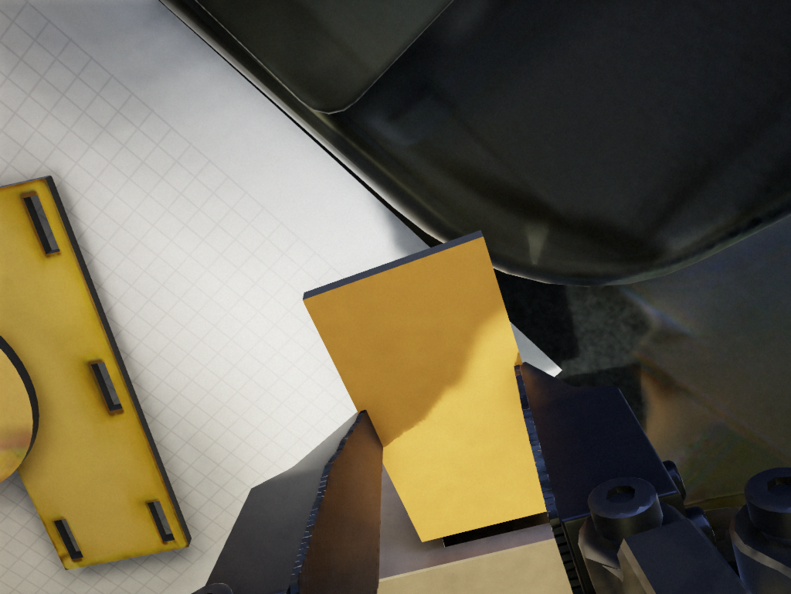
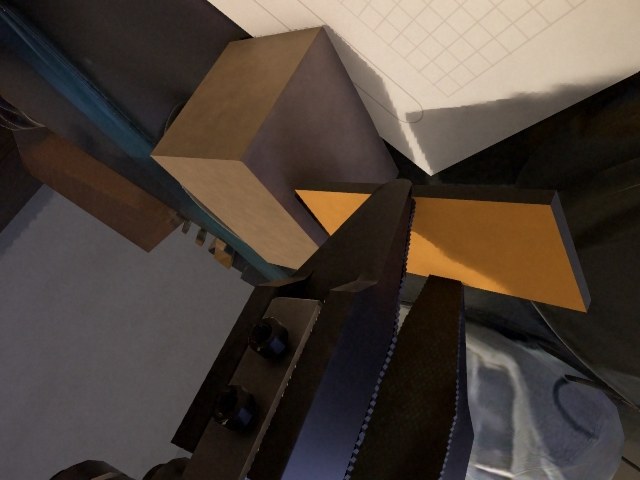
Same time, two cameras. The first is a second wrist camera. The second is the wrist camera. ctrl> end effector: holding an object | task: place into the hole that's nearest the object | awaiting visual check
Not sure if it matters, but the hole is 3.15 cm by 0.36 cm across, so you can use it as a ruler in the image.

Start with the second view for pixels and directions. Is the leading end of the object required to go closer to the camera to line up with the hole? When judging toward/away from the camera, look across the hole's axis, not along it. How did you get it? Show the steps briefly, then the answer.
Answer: The second view: leading end at [325, 222], hole at [324, 224]
The first view: leading end at [493, 521], hole at [515, 524]
Let g be the gap along the axis, d the offset away from the second view's camera, and s the offset downward in the second view
s ≈ -0.4 mm
In the second view it looks 0.0 mm out along the axis: 0.8 g + 0.6 d = 0.0
In the first view it looks -4.4 mm across the axis (right is positive): 0.83 d + 0.56 s = -4.4
Solving: g = 3.8 mm, d = -5.0 mm
Final answer: No
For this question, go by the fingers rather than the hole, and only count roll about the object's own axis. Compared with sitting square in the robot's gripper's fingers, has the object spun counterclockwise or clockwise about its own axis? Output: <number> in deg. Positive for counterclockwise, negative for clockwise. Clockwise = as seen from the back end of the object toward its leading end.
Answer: 2
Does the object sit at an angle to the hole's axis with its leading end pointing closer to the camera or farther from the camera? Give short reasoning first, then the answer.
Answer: If it were straight, the object would be seen about 53° from end-on
It's seen about 45° from end-on
Its back end leans 53 - 45 = 8° closer to the camera, so its leading end points farther from the camera
Final answer: Farther
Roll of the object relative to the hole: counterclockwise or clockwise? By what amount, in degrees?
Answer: Clockwise, 4°
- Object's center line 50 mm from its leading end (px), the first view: [415, 321]
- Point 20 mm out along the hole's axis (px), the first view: [500, 446]
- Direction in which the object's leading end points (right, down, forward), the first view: [0.33, 0.84, 0.43]
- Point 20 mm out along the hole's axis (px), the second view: [386, 233]
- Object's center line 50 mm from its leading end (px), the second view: [508, 250]
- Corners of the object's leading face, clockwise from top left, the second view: [297, 180], [354, 250], [349, 259], [290, 189]
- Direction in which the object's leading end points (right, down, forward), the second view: [-0.69, -0.13, 0.71]
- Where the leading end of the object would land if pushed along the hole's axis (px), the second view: [314, 220]
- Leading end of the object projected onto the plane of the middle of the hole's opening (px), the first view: [496, 535]
